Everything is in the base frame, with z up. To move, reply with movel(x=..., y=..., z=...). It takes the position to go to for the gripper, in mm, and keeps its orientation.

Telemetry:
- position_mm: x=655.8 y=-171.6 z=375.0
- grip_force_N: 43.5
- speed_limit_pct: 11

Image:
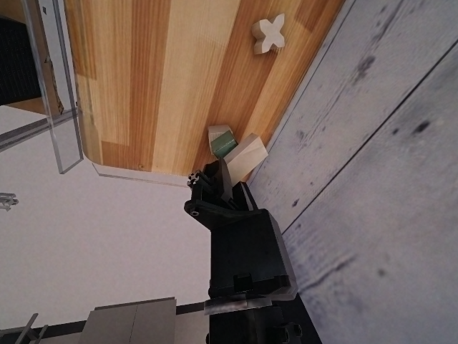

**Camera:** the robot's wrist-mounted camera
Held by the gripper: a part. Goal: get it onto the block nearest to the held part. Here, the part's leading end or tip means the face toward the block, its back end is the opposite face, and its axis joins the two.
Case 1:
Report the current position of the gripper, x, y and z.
x=655.8 y=-171.6 z=375.0
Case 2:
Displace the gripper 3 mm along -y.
movel(x=655.8, y=-174.6, z=375.0)
